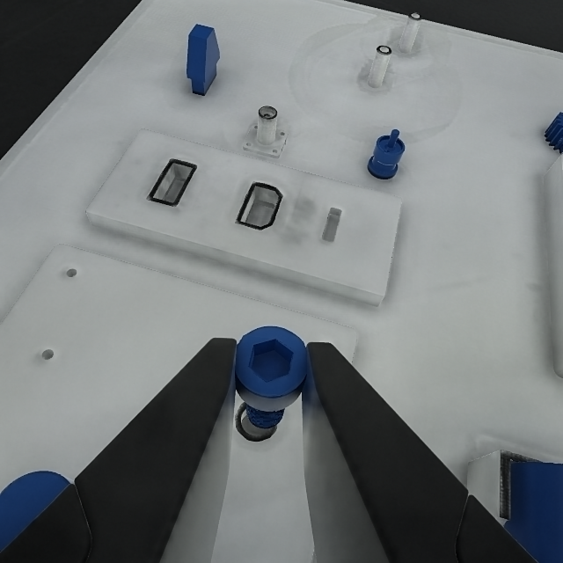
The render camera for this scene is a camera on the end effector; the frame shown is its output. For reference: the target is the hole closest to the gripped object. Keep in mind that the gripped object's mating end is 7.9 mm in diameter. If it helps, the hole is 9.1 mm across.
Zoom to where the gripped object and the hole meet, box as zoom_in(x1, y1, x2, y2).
zoom_in(160, 360, 340, 540)
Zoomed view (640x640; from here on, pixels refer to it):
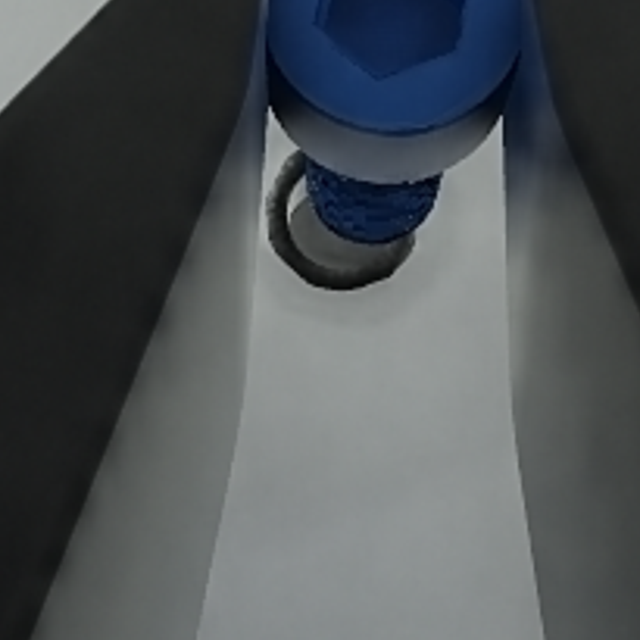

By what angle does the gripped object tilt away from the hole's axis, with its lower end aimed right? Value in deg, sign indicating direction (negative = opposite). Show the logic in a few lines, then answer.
Lower end at [372, 179]
20 mm back along its center line: [387, 60]
If it were straight, that would be at [396, 69]
The difference has a component of 9.0 px left
At about 20.32 px/mm, that's 9.0 / 20.32 = 0.4 mm
Its top leans asin(0.4 / 20) = 1° that way, so its lower end points right
Answer: 1

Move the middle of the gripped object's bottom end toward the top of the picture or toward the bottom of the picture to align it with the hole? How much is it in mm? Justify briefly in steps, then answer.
Lower end at [372, 179], hole at [341, 213]
Gap along the axis ≈ 40.4 mm
Pushed straight in, it lands at [344, 313]
Its miss has a component of 99.8 px toward the bottom of the picture
Scale that way ≈ 12.46 px/mm
Offset = 99.8 / 12.46 = 8.0 mm
Answer: up, 8.0 mm

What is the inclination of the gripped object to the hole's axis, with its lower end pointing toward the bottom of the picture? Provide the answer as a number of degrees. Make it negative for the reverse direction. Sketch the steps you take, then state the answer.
Lower end at [372, 179]
20 mm back along its center line: [387, 60]
If it were straight, that would be at [396, 69]
The difference has a component of 9.0 px toward the top of the picture
At about 19.69 px/mm, that's 9.0 / 19.69 = 0.5 mm
Its top leans asin(0.5 / 20) = 1° that way, so its lower end points toward the bottom of the picture
Answer: 1
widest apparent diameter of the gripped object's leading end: 134 px
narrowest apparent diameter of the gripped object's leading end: 131 px
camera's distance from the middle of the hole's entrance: 14.0 cm
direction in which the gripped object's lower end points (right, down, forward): [-0.07, 0.54, 0.84]
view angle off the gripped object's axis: 16 deg
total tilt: 2 deg
